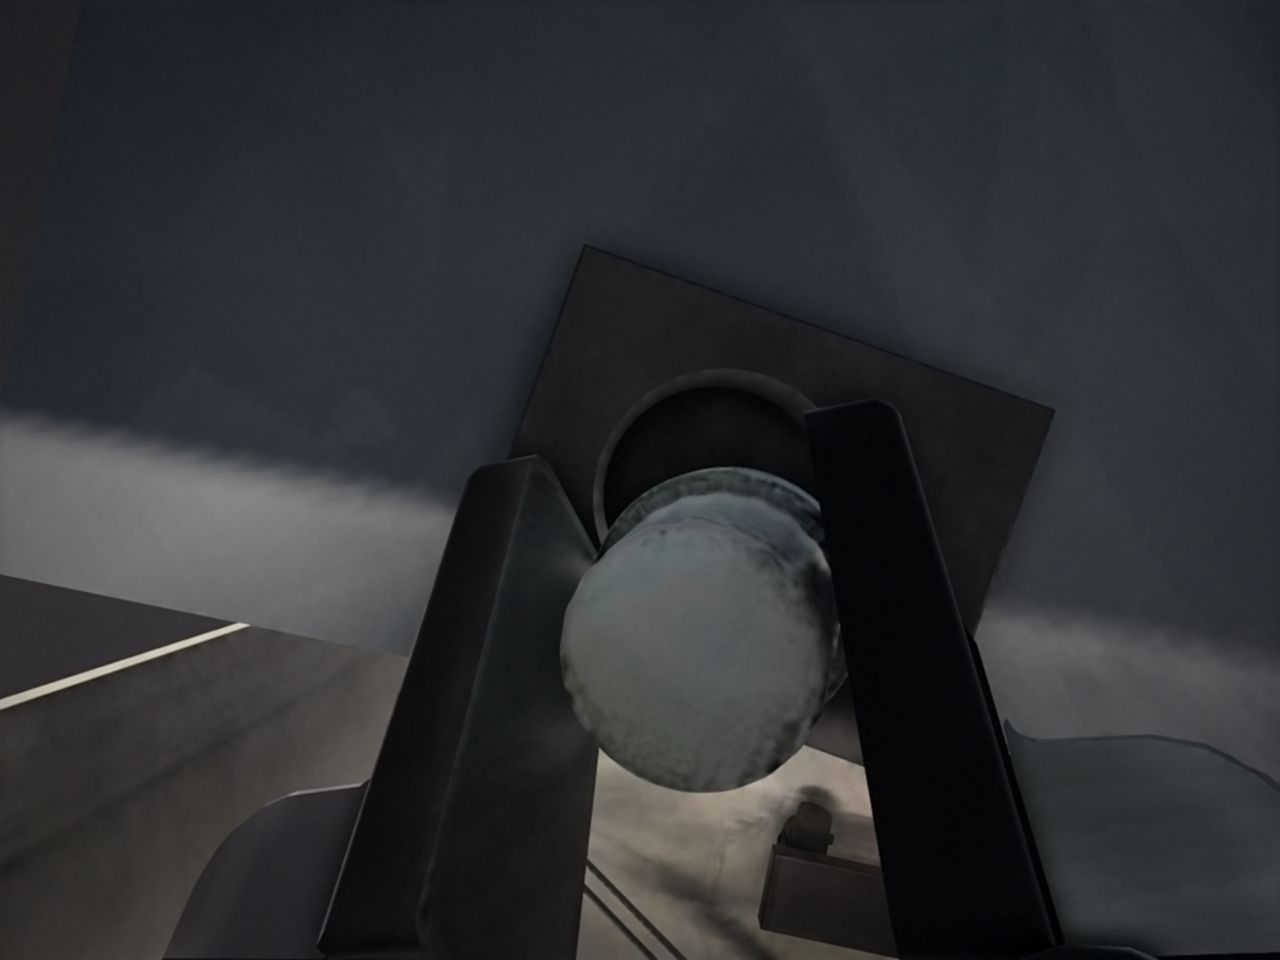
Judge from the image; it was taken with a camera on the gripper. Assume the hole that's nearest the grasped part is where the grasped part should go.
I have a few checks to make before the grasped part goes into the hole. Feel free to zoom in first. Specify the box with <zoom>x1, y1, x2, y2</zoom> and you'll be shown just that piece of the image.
<zoom>540, 230, 1270, 960</zoom>
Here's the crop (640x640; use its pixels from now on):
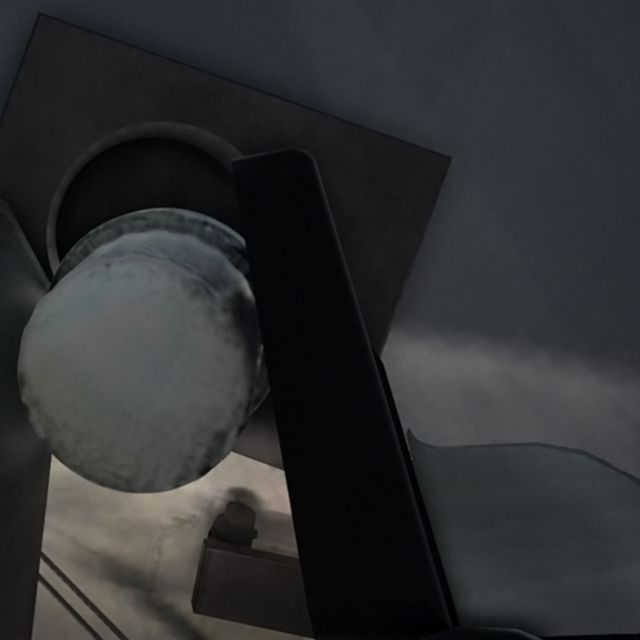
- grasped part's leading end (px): [166, 318]
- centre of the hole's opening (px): [161, 236]
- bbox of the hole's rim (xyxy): [47, 122, 276, 350]
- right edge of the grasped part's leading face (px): [281, 323]
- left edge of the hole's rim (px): [46, 236]
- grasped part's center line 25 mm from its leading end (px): [129, 380]
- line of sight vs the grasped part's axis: 13 degrees
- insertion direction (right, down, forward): [0.03, 0.01, 1.00]

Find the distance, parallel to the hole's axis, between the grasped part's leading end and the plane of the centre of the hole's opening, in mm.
Unclear from nearly end-on: probably 0 to 11 mm. A look from the side would settle it.
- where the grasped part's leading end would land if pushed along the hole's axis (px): [162, 312]
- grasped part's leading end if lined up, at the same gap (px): [164, 236]

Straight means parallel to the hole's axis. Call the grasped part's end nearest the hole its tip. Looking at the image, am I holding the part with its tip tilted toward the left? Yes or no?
No

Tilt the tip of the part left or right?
Left

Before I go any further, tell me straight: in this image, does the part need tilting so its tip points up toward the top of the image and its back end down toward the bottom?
No

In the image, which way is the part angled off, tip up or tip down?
Tip up

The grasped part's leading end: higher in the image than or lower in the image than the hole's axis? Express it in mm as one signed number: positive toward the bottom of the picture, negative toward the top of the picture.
9.3

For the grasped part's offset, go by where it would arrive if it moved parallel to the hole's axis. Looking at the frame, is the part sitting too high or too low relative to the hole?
Too low

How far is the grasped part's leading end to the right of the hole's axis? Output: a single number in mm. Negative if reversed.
0.1
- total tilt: 12 degrees
